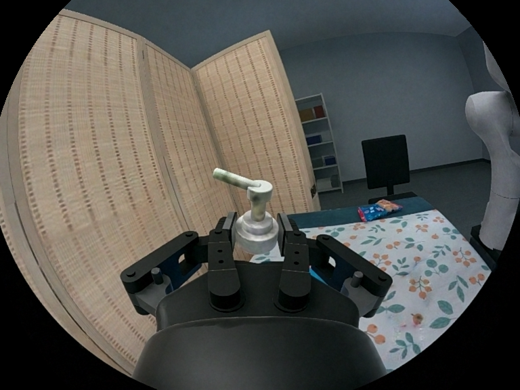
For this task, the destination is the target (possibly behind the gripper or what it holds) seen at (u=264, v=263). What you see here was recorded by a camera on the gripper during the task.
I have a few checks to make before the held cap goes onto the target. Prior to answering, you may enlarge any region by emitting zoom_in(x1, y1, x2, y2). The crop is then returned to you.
zoom_in(200, 180, 310, 290)
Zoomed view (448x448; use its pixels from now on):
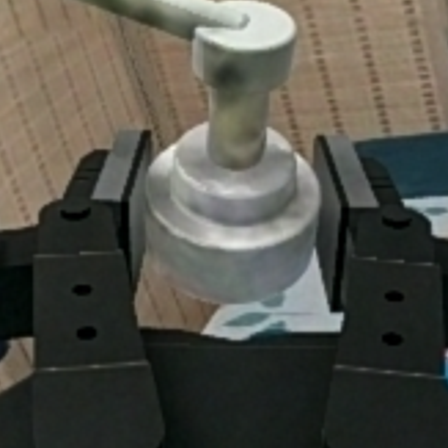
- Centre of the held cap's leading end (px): (228, 242)
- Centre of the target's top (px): (262, 342)
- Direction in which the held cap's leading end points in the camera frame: [-0.07, 0.85, 0.52]
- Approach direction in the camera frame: [0.26, 0.94, 0.24]
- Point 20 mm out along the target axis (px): (239, 271)
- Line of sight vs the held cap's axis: 45°
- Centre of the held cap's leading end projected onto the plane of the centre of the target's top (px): (262, 348)
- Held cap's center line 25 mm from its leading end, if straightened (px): (196, 135)
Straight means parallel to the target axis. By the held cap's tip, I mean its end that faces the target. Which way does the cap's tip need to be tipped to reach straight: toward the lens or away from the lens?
Toward the lens, by 21°.
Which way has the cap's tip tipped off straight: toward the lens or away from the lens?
Away from the lens, by 21°.
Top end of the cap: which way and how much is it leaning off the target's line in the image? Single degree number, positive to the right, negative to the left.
15°
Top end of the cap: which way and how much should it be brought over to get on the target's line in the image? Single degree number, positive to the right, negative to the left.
-15°
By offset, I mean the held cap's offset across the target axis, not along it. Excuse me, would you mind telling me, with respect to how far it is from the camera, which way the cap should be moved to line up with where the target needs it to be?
Farther from the camera
